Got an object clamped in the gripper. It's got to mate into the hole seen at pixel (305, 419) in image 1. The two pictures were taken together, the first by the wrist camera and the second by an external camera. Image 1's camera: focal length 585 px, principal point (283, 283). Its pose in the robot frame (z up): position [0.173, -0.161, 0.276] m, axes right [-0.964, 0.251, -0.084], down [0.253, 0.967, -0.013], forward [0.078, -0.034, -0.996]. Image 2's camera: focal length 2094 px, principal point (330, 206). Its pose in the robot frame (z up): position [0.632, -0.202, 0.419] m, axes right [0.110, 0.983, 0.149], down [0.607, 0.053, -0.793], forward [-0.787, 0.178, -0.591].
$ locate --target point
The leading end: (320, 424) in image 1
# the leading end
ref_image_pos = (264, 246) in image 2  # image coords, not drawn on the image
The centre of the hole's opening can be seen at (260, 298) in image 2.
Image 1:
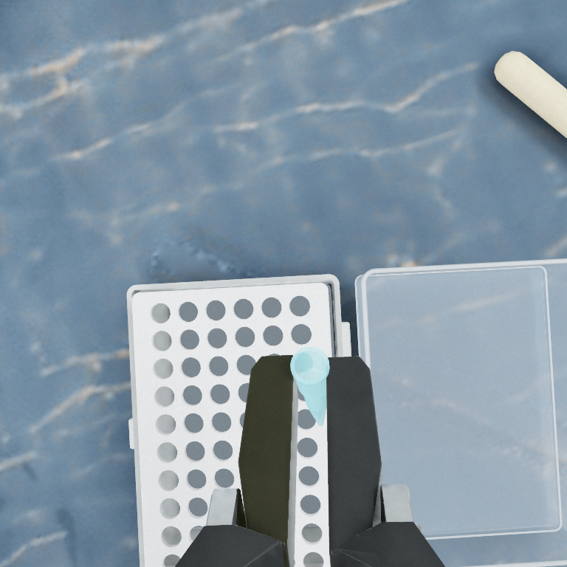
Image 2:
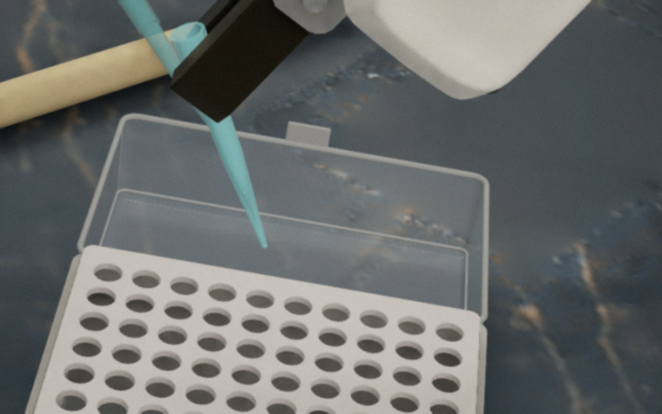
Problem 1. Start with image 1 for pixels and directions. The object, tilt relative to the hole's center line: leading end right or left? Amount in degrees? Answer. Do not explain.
Right, 1.1°
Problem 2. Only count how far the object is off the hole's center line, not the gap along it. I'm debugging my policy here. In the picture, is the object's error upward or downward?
Upward
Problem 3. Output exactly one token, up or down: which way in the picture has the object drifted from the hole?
up
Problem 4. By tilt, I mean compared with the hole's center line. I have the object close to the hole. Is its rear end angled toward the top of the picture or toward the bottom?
Top
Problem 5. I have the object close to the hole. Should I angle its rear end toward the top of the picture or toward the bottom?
Bottom
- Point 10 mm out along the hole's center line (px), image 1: (304, 425)
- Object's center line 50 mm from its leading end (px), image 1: (313, 385)
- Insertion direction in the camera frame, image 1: [0.08, 0.01, 1.00]
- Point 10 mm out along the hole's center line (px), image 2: (265, 270)
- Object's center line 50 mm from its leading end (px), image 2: (209, 94)
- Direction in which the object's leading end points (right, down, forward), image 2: [0.27, 0.79, 0.54]
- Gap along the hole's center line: 13.4 mm
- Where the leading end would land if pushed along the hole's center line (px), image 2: (258, 284)
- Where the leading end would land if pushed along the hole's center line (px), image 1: (321, 416)
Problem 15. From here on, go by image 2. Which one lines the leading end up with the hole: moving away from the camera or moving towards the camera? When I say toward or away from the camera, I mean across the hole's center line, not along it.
Towards
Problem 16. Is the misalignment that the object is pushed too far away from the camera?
Yes
